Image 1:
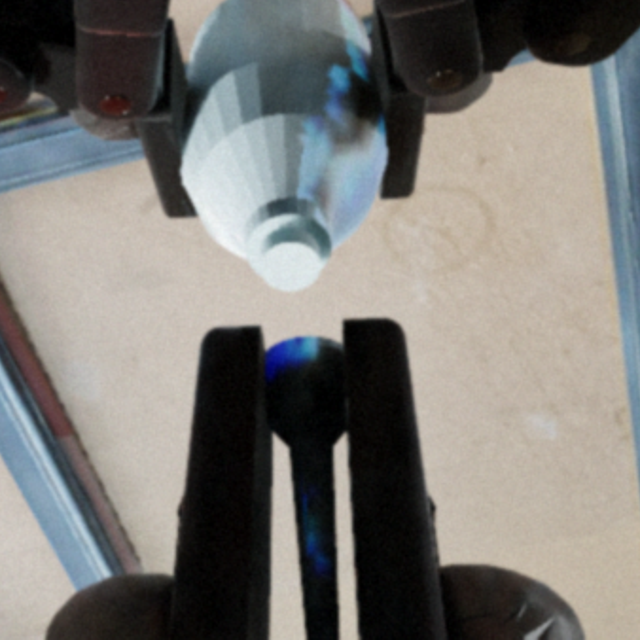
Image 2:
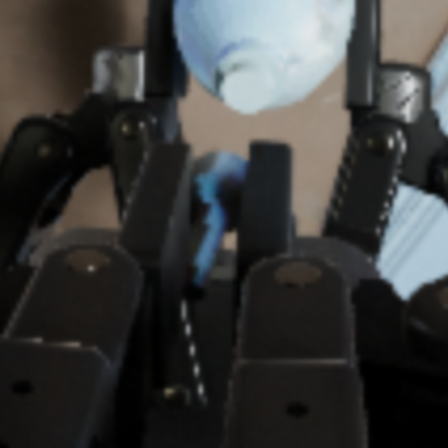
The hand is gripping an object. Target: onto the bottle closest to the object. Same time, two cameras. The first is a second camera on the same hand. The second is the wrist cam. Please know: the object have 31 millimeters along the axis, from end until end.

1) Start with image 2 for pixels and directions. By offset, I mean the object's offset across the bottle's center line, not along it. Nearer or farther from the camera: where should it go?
nearer
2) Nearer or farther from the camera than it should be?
farther
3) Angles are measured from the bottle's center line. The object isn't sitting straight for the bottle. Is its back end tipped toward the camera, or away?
Toward
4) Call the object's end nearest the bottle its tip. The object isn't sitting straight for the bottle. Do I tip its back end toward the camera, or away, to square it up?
Away
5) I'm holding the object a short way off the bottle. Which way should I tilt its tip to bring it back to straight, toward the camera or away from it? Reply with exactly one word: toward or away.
toward
